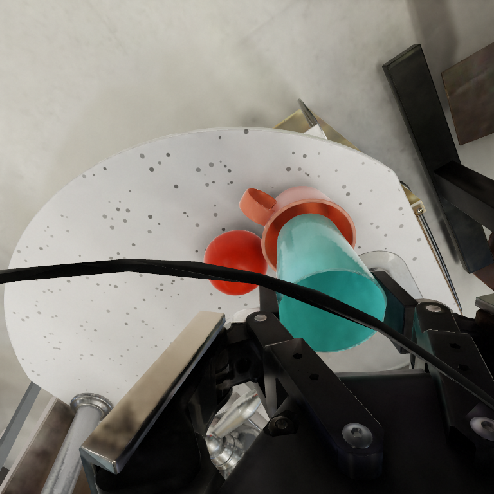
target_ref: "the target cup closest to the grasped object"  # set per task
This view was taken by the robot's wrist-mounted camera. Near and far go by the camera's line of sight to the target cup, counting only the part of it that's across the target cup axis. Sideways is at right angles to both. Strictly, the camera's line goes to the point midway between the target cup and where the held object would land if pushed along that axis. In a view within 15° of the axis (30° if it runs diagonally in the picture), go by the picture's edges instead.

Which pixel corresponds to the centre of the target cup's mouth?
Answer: [308, 243]

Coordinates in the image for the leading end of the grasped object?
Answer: [307, 240]

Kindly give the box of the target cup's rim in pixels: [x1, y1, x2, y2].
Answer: [264, 202, 353, 278]

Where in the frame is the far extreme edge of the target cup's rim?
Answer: [319, 277]

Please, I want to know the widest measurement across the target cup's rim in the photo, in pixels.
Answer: 89

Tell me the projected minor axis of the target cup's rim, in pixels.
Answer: 75

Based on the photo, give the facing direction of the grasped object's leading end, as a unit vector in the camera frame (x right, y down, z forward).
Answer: [0.01, -0.52, 0.86]

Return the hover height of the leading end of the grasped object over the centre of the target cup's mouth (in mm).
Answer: 2

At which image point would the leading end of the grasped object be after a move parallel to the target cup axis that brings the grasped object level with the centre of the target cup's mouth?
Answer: [307, 238]

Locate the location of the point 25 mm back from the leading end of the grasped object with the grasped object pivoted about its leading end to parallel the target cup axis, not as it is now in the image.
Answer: [315, 262]

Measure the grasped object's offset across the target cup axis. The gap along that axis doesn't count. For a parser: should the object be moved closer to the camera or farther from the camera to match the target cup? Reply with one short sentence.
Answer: It should be moved farther from the camera.
